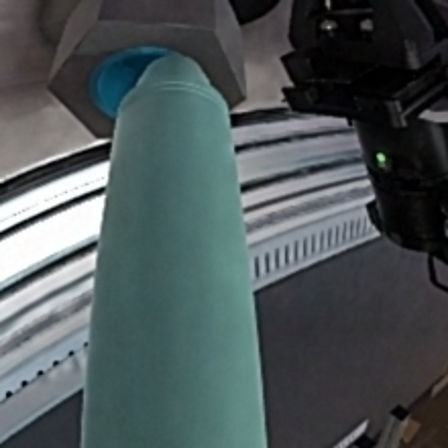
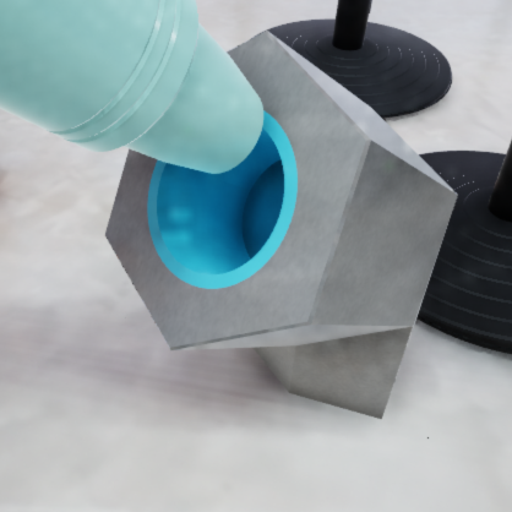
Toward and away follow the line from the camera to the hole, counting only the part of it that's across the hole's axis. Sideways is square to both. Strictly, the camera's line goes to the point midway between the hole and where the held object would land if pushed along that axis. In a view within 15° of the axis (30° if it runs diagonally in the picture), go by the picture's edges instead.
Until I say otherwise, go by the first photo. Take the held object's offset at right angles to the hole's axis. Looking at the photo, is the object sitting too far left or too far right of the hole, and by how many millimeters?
Too far right, 8 mm
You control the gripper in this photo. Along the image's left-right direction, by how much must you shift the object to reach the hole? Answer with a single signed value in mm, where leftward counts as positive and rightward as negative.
+8 mm
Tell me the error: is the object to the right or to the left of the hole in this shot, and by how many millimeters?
To the right, 8 millimeters
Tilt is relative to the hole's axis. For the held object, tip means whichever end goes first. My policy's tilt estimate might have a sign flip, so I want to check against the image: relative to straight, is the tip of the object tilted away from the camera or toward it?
The tip is tilted away from the camera.
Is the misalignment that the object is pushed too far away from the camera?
No
